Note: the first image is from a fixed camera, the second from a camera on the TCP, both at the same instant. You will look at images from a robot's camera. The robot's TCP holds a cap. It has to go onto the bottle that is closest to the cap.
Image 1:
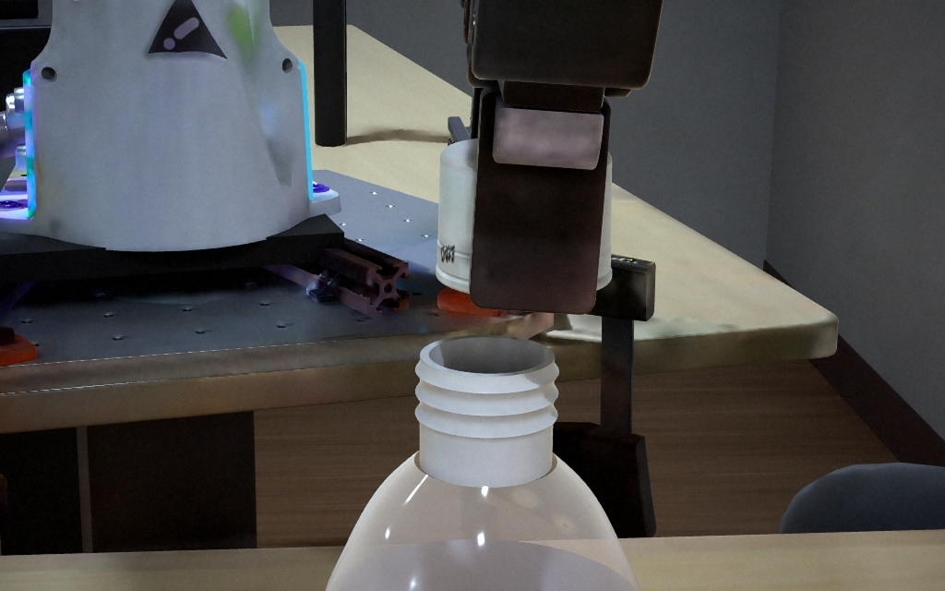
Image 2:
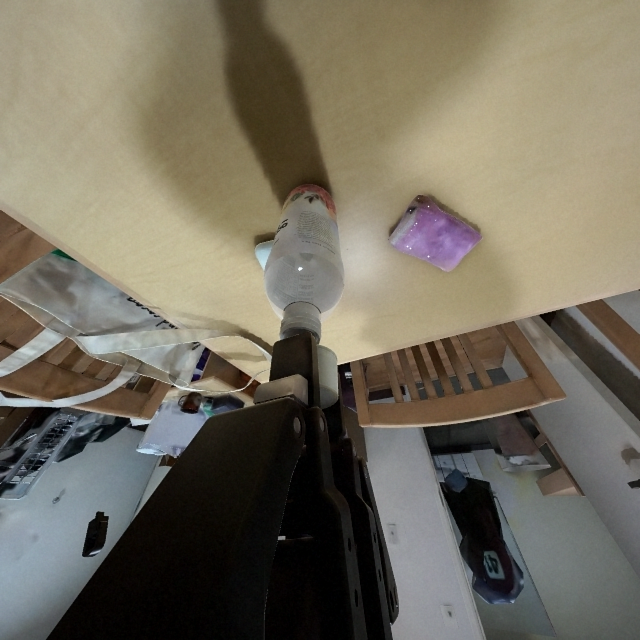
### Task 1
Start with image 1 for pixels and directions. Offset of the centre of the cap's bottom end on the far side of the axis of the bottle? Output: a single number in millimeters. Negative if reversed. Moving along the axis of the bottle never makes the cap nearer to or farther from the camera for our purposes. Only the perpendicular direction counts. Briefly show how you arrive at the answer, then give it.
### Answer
Image 1: leading end at [523, 276], bottle at [487, 354]
Image 2: leading end at [309, 359], bottle at [300, 339]
Let g be the gap along the axis, d the offset away from image 1's camera, and s the offset to the right in image 1
s ≈ 6.4 mm
In image 1 it looks 14.5 mm out along the axis: 0.95 g + 0.31 d = 14.5
In image 2 it looks 11.1 mm out along the axis: 0.8 g - 0.55 d - 0.26 s = 11.1
Solving: g = 15.5 mm, d = -0.7 mm
Answer: -0.7

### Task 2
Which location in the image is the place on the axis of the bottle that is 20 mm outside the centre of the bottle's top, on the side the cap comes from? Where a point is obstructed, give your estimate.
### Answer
[489, 250]

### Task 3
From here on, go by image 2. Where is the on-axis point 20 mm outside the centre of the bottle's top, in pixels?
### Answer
[298, 367]

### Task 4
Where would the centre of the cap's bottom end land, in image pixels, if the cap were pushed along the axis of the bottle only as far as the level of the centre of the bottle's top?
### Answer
[310, 338]

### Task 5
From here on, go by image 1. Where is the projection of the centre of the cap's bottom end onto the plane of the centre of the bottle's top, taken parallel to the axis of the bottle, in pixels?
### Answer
[521, 357]
